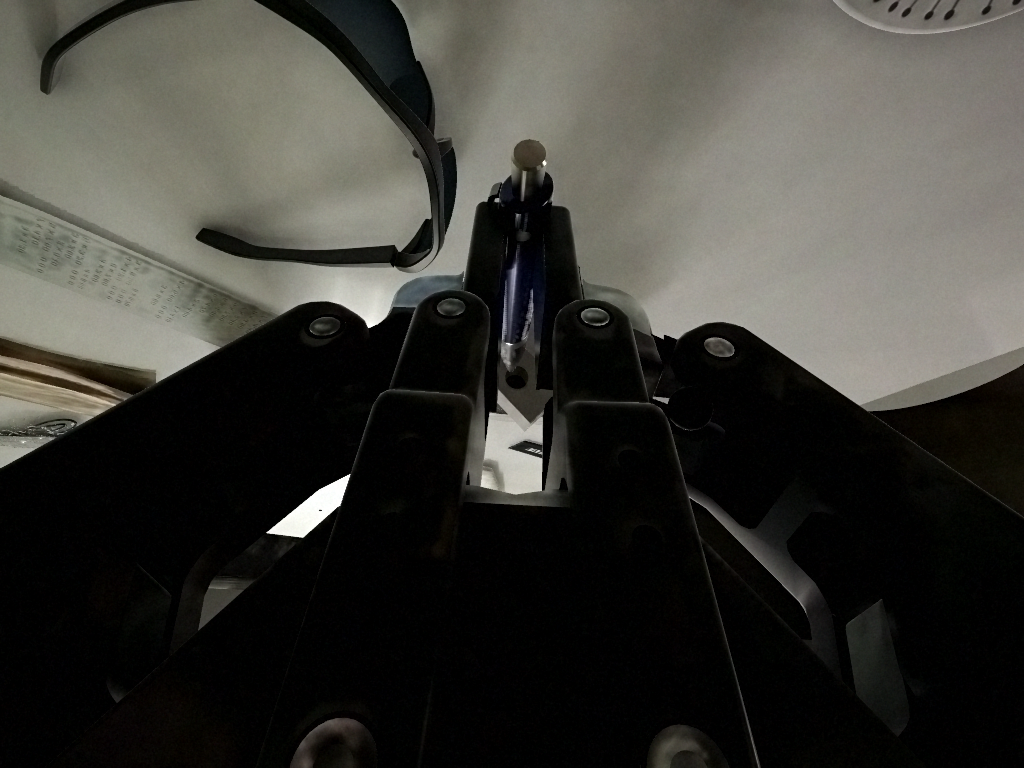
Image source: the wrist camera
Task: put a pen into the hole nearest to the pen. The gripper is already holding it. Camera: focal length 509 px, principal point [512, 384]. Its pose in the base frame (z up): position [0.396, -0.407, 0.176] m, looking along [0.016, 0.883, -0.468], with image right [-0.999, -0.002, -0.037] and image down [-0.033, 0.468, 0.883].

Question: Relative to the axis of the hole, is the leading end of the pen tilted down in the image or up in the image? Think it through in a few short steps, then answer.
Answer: Leading end at [510, 369]
50 mm back along its center line: [513, 333]
If it were straight, that would be at [514, 341]
The difference has a component of 8.1 px up in the image
At about 2.67 px/mm, that's 8.1 / 2.67 = 3.0 mm
Its rear end leans asin(3.0 / 50) = 3° that way, so its leading end points down in the image
So: Down
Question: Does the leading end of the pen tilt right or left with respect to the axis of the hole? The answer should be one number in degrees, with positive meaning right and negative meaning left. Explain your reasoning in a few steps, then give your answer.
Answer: Leading end at [510, 369]
50 mm back along its center line: [513, 333]
If it were straight, that would be at [514, 341]
The difference has a component of 1.4 px left
At about 2.76 px/mm, that's 1.4 / 2.76 = 0.5 mm
Its rear end leans asin(0.5 / 50) = 1° that way, so its leading end points right
So: 1
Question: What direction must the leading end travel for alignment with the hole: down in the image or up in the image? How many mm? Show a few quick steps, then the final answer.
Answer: Leading end at [510, 369], hole at [516, 377]
Gap along the axis ≈ 15.7 mm
Pushed straight in, it lands at [509, 376]
Its miss has a component of 0.7 px up in the image
Scale that way ≈ 2.01 px/mm
Offset = 0.7 / 2.01 = 0.3 mm
So: Down, 0.3 mm
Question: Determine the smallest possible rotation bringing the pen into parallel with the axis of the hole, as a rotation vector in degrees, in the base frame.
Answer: [-3, 0, -1]
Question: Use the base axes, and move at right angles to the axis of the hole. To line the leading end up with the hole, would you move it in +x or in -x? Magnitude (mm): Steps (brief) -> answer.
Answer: Move right ≈ 3.7 mm, along [-1.00, 0.03, -0.05]
Move down in the image ≈ 0.3 mm, along [-0.04, 0.30, 0.95]
x: 3.7 × -1.0 + 0.3 × -0.04 = -3.7 mm
So: -x, 3.7 mm
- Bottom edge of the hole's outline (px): [516, 388]
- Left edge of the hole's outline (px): [505, 377]
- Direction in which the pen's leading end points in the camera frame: [-0.03, 0.24, 0.97]
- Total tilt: 4°
